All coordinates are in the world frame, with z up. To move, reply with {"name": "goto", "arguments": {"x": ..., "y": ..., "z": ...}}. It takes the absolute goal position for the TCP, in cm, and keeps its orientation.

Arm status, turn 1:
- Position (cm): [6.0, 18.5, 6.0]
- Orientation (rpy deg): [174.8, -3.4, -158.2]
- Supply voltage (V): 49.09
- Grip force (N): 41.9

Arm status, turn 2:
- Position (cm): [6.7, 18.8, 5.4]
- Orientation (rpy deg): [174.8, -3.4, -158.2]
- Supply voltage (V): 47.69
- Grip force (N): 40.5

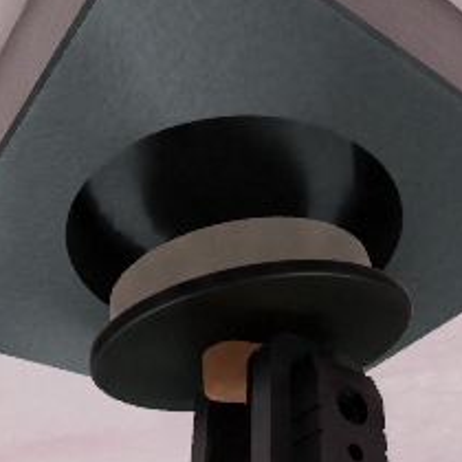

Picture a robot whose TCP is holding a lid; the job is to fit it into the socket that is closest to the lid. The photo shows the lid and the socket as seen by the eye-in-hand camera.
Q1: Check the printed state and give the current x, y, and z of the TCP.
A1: [6.7, 18.8, 5.4]
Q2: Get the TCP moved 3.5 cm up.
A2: {"name": "goto", "arguments": {"x": 6.7, "y": 18.8, "z": 8.9}}
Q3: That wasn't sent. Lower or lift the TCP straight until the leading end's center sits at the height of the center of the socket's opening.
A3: {"name": "goto", "arguments": {"x": 6.7, "y": 18.8, "z": 5.0}}
